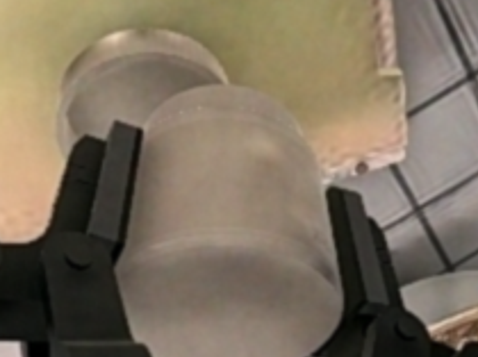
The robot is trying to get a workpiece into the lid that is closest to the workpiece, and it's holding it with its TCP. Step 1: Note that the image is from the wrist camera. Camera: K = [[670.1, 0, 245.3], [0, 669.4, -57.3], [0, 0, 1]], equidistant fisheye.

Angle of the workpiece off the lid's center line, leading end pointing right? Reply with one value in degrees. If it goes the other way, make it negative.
10
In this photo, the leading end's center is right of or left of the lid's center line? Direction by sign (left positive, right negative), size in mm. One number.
-18
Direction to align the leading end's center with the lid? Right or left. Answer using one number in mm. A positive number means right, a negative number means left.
-18
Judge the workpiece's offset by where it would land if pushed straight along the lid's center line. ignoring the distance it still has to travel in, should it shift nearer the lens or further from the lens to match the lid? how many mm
nearer the lens, 7 mm
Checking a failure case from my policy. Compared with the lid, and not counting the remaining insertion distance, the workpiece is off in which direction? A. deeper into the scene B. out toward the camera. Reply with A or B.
A
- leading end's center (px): (222, 151)
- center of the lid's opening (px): (147, 131)
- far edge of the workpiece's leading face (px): (231, 207)
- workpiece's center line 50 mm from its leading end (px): (222, 307)
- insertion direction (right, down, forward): [-0.20, -0.36, 0.91]
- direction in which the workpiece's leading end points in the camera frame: [-0.03, -0.38, 0.93]
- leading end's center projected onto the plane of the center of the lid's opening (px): (218, 138)
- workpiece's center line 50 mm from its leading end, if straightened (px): (266, 302)
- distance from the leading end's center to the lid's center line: 19 mm
